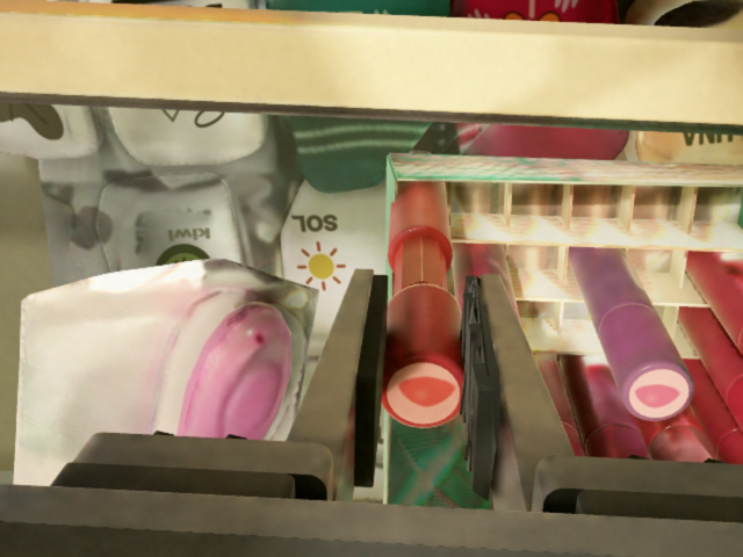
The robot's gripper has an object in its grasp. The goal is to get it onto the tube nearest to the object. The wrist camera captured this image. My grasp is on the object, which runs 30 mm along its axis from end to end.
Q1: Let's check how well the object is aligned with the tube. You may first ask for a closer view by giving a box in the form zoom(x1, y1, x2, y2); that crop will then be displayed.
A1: zoom(340, 250, 580, 490)
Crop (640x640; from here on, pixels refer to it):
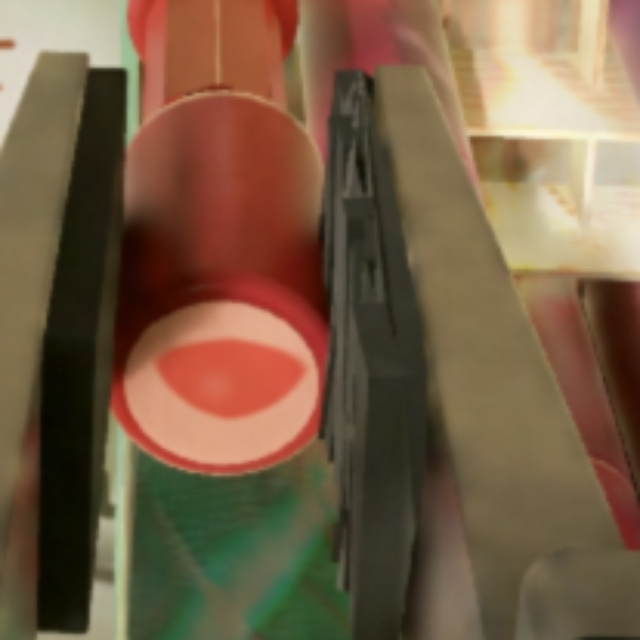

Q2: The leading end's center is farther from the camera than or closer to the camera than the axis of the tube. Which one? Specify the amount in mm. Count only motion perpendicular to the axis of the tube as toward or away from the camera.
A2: closer, 2.2 mm

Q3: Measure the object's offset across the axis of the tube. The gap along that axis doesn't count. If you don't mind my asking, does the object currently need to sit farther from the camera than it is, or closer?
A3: farther

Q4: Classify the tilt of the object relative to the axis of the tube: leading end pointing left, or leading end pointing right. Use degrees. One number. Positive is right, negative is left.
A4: 0.8

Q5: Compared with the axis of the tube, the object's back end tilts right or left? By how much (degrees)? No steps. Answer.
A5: left, 0.8°
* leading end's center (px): [222, 180]
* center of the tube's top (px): [215, 149]
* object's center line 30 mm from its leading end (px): [221, 383]
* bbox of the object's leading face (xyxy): [120, 88, 324, 268]
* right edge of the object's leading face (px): [324, 179]
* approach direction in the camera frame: [0.04, -0.45, 0.89]
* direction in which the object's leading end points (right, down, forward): [0.06, -0.44, 0.90]
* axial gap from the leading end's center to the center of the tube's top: 9.5 mm
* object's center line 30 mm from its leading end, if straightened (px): [227, 386]
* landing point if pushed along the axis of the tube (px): [220, 127]
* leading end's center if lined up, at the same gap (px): [216, 203]
